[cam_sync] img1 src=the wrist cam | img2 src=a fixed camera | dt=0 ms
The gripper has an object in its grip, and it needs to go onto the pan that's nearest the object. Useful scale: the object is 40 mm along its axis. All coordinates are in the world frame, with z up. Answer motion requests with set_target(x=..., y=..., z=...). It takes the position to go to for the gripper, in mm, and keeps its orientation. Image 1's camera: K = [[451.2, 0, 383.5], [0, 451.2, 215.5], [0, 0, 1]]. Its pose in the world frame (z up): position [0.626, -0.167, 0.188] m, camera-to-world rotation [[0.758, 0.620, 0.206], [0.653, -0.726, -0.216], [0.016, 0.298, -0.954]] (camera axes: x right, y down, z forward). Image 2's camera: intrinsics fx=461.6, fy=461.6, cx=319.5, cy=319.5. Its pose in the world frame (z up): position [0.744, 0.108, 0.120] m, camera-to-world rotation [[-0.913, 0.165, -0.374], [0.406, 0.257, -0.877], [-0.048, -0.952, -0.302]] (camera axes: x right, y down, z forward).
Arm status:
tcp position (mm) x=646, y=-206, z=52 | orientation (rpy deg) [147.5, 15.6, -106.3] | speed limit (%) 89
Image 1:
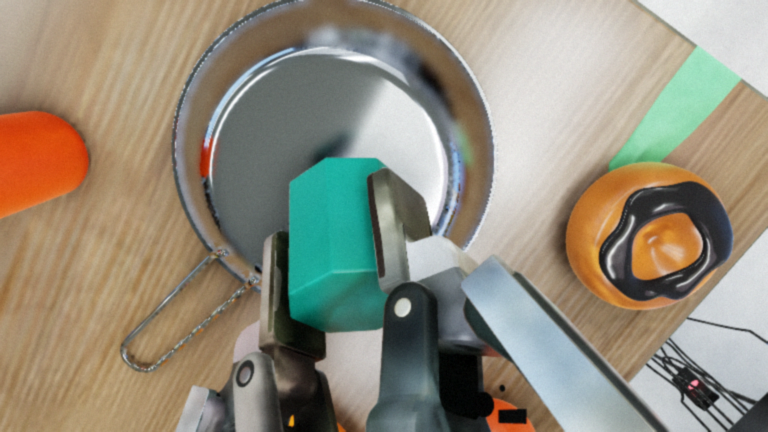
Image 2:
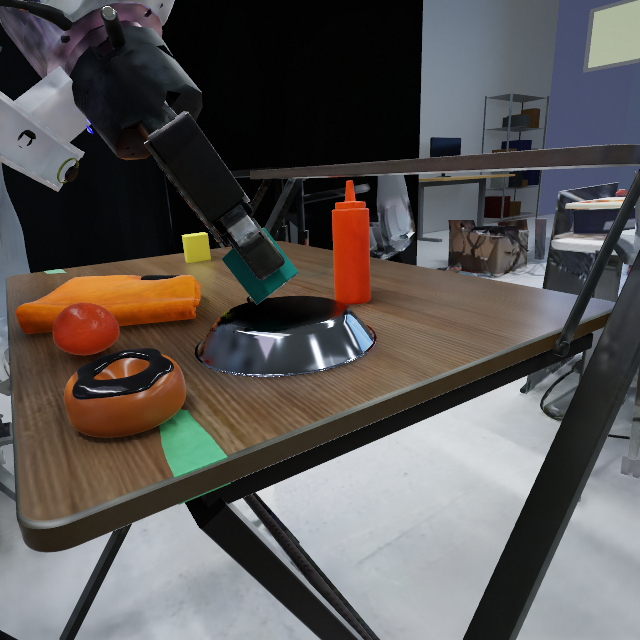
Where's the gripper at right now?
x=646, y=-206, z=52
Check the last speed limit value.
89%
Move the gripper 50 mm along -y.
set_target(x=646, y=-256, z=52)
